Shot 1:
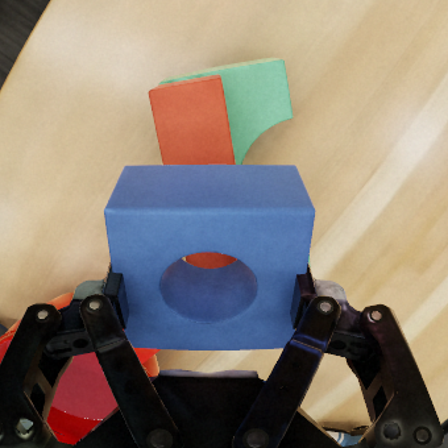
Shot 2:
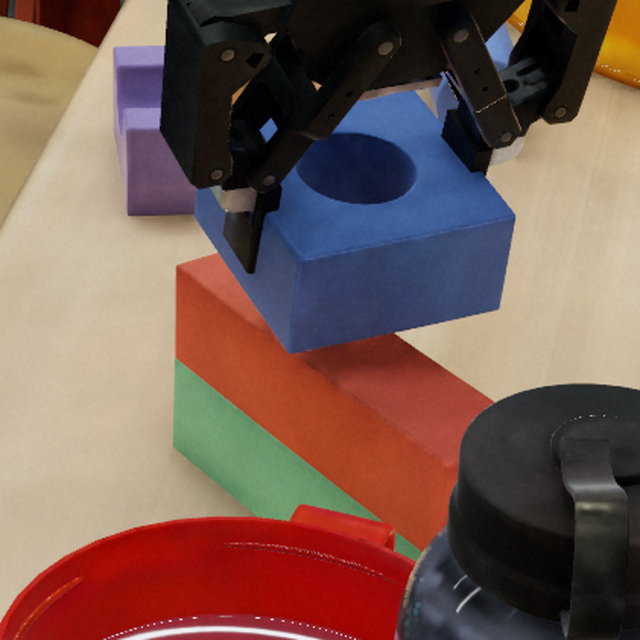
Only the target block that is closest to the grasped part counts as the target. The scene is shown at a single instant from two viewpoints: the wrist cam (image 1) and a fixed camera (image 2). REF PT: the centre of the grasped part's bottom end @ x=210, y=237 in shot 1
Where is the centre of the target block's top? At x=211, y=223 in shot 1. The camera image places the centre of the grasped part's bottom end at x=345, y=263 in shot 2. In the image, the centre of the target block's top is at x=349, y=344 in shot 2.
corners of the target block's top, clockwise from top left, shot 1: x=145, y=92, x=220, y=77, x=263, y=324, x=203, y=333
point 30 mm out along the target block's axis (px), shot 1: x=211, y=249
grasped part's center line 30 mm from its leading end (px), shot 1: x=209, y=278
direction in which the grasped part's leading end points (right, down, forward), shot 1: [0.03, -0.43, 0.90]
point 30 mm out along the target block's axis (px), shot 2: x=354, y=264
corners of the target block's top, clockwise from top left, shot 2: x=172, y=264, x=263, y=235, x=541, y=432, x=446, y=468
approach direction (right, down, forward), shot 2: [-0.04, 0.84, 0.55]
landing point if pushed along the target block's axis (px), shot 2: x=341, y=337
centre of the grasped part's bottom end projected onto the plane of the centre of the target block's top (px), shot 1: x=210, y=213
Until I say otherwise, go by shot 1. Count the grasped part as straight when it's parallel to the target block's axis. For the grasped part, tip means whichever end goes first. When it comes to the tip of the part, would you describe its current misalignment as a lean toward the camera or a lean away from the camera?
Toward
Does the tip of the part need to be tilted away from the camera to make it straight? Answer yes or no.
yes
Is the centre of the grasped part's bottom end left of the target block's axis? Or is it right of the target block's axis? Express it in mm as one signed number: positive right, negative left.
-0.5
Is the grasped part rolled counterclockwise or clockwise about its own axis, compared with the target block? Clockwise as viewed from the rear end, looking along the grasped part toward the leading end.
clockwise
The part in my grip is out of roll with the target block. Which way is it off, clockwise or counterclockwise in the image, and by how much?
Clockwise, by 11°.
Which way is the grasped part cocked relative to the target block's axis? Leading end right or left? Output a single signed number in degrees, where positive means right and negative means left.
0
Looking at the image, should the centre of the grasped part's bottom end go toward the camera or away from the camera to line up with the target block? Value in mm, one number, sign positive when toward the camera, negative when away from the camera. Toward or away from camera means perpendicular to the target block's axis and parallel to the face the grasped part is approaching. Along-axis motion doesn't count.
-5.4
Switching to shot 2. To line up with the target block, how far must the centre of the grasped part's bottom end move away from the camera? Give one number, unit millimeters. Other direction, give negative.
-4.5
